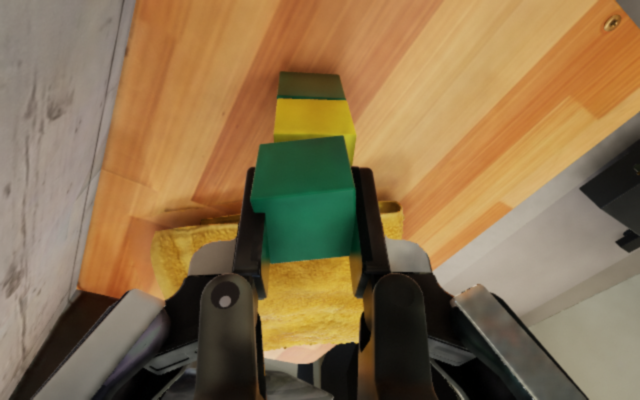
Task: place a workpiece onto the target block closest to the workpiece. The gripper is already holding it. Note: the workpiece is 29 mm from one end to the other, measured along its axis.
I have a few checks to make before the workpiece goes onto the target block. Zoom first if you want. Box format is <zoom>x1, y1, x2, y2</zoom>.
<zoom>210, 90, 420, 300</zoom>
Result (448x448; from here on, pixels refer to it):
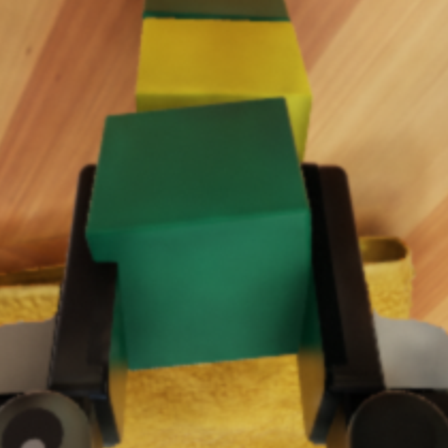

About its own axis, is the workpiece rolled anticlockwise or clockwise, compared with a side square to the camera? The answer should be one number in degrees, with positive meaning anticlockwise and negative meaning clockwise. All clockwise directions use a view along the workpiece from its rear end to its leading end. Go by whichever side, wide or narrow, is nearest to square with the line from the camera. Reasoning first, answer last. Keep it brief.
Across its leading end, its midline runs from (122, 186) to (289, 168)
Square to the camera, that would run from (121, 180) to (289, 174)
So it's rolled about 5° anticlockwise
=> +5

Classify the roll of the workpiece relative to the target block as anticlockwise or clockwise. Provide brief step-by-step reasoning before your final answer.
Across its leading end, its midline runs from (122, 186) to (289, 168)
Matched to the target block, that would run from (120, 176) to (288, 178)
So it's rolled about 8° anticlockwise
=> anticlockwise

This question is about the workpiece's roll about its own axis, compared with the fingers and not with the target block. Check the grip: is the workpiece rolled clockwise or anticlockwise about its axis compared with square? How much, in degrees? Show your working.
Across its leading end, its midline runs from (122, 186) to (289, 168)
Square in the fingers, that would run from (120, 177) to (288, 177)
So it's rolled about 8° anticlockwise
=> anticlockwise, 8°

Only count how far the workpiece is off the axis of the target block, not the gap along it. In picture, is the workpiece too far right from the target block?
No

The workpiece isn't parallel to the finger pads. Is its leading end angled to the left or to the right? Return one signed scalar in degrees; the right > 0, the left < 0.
0

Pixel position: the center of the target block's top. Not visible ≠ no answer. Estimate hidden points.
(221, 167)

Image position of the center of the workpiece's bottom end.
(205, 177)

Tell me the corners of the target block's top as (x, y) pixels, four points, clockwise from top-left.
(134, 91), (314, 95), (294, 230), (140, 230)

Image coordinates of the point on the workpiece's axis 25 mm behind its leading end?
(209, 278)

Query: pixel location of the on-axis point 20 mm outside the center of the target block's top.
(226, 243)

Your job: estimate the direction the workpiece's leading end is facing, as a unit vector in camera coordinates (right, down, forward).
[-0.05, -0.66, 0.75]

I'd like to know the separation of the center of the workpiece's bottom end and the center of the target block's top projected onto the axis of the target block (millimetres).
2.7 mm

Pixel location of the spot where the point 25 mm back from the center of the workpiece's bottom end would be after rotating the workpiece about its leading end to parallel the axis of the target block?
(209, 279)

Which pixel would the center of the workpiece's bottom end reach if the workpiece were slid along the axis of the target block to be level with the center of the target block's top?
(205, 168)
